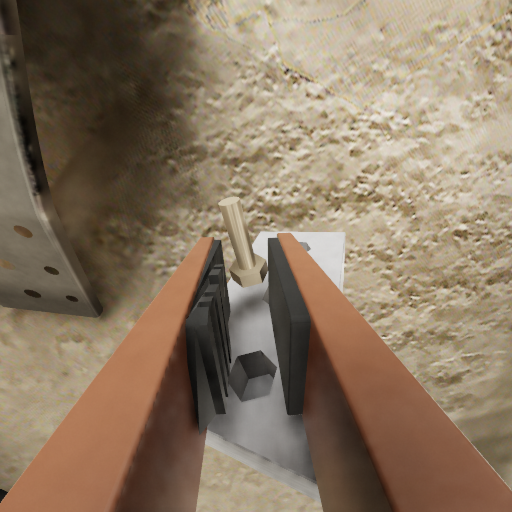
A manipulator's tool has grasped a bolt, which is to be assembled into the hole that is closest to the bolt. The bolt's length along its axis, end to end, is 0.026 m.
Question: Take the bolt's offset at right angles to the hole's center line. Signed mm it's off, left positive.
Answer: 9 mm
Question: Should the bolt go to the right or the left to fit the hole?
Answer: It should go to the right.
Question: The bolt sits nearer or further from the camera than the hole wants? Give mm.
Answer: Nearer, 3 mm.
